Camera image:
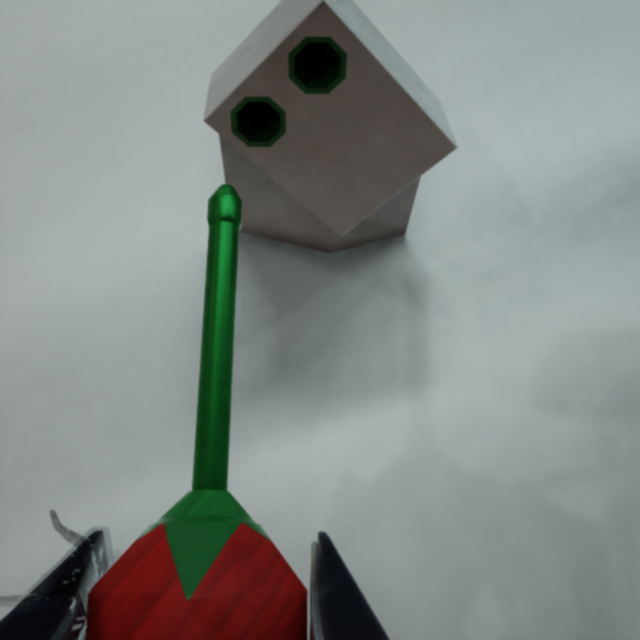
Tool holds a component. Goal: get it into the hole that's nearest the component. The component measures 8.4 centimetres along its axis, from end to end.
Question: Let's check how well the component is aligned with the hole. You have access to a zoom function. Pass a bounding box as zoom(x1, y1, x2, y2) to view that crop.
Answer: zoom(50, 0, 390, 340)
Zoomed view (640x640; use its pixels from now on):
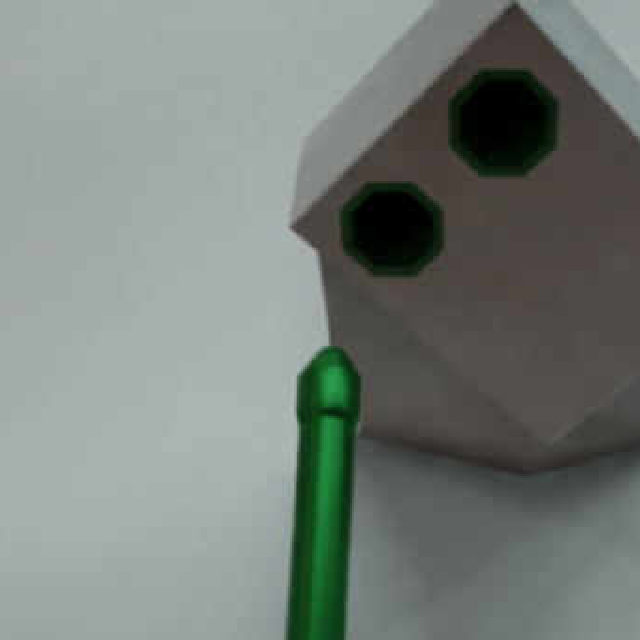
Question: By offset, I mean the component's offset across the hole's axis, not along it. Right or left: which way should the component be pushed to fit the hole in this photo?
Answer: It should be pushed to the right.
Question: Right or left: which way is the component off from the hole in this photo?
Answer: It's off to the left.
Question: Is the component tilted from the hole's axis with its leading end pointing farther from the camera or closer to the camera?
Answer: closer
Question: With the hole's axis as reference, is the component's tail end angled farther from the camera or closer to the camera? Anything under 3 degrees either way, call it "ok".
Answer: farther
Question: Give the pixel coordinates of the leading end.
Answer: [332, 352]
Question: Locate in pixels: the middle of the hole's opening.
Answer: [392, 230]
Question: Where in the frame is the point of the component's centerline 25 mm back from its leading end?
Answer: [319, 587]
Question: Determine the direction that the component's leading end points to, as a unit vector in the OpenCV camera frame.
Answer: [-0.01, -0.93, 0.36]
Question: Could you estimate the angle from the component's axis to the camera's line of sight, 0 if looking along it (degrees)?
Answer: 57.3 degrees
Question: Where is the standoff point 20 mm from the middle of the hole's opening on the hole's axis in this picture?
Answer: [387, 325]
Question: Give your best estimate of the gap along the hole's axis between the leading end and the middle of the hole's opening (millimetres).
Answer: 27 mm
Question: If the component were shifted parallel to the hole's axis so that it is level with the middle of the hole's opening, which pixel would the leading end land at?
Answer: [346, 221]
